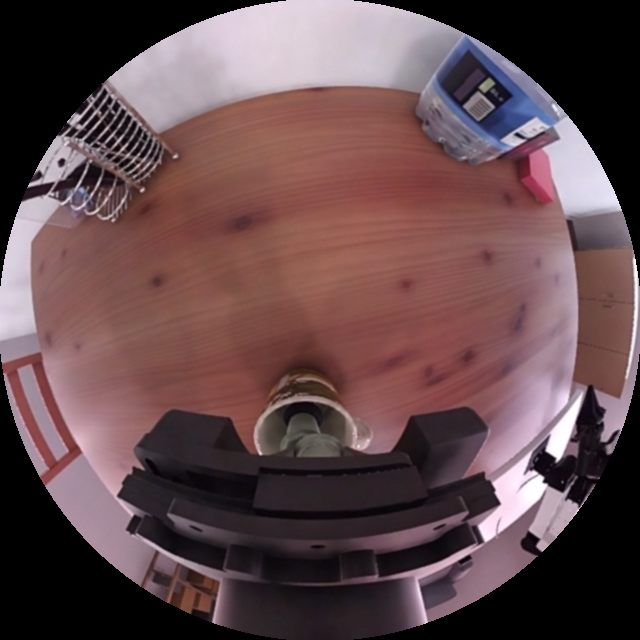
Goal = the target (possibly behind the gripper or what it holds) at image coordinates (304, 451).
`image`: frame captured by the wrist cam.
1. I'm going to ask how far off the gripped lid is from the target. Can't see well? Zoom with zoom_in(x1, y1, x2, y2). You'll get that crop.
zoom_in(260, 390, 370, 500)
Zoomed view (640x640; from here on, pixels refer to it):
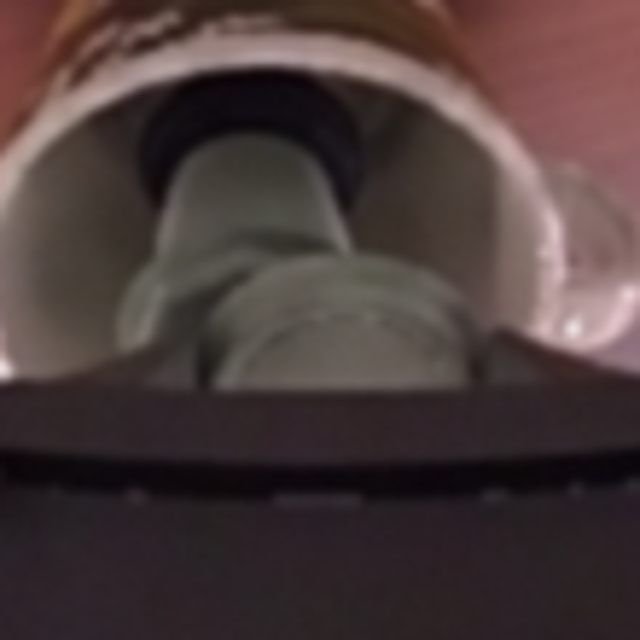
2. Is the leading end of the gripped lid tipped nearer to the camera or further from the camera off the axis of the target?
further
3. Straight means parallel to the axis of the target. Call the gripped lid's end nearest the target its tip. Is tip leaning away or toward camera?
away
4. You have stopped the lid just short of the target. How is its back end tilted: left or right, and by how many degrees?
Left, 3.6°
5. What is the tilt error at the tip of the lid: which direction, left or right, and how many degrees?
Right, 3.6°
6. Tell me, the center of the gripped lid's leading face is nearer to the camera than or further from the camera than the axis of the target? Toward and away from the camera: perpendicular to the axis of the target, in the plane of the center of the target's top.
nearer
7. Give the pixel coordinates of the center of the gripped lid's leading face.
(343, 378)
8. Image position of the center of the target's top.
(257, 357)
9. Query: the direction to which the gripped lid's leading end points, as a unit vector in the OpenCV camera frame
[-0.02, 0.05, 1.00]
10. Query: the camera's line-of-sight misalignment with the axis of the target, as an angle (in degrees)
40.5°
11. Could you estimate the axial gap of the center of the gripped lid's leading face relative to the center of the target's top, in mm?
7.9 mm
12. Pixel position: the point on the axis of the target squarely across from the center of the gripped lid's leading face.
(259, 396)
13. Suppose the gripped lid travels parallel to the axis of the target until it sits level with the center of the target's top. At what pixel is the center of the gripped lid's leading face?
(338, 339)
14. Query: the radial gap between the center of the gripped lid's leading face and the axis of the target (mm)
10.5 mm
